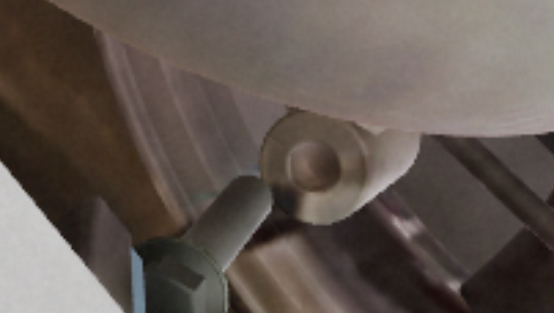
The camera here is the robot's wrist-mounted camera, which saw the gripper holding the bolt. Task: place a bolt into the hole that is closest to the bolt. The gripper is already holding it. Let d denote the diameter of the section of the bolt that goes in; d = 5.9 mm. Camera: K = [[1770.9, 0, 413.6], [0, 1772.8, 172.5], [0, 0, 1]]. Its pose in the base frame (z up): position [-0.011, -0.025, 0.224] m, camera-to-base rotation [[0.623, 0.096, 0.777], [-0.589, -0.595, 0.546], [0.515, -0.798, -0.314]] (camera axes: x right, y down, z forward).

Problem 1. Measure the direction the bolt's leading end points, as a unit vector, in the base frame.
[0.80, 0.59, 0.00]
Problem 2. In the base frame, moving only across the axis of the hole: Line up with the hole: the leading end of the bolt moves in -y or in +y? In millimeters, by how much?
-y, 2.6 mm
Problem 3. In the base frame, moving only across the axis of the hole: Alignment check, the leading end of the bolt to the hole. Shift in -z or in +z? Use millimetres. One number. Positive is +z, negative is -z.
3.4
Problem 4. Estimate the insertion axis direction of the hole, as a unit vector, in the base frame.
[0.87, 0.50, 0.00]
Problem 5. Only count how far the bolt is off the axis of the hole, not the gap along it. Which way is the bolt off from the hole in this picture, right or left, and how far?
Left, 4.4 mm
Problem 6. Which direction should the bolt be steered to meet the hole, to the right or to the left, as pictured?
It should be steered to the right.
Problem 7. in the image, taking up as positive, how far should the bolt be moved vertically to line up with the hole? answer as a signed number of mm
+1.3 mm
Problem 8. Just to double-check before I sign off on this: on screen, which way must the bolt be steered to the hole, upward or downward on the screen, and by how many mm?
Upward, 1.3 mm
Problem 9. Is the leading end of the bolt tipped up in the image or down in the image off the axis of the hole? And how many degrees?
Up, 4°
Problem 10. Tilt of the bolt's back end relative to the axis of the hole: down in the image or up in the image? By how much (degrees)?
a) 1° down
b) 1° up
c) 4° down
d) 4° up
c
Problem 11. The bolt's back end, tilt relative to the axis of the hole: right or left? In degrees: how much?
Right, 6°
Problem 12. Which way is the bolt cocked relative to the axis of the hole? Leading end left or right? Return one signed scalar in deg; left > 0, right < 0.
6
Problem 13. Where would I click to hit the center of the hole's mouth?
(313, 167)
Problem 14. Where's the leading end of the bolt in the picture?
(250, 196)
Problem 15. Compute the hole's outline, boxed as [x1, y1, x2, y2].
[289, 143, 337, 192]
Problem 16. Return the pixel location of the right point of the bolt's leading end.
(274, 197)
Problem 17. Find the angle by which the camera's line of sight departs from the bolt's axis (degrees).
22°
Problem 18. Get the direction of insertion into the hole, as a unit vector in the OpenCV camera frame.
[0.25, -0.21, 0.95]
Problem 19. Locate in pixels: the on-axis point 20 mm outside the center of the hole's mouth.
(262, 203)
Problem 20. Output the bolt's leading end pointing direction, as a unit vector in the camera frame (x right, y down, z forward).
[0.15, -0.28, 0.95]
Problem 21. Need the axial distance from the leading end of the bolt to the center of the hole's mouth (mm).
11.8 mm
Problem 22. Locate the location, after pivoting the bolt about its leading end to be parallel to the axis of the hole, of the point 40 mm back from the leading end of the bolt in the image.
(117, 286)
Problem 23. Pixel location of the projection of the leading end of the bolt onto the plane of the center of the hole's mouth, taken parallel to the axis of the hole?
(281, 175)
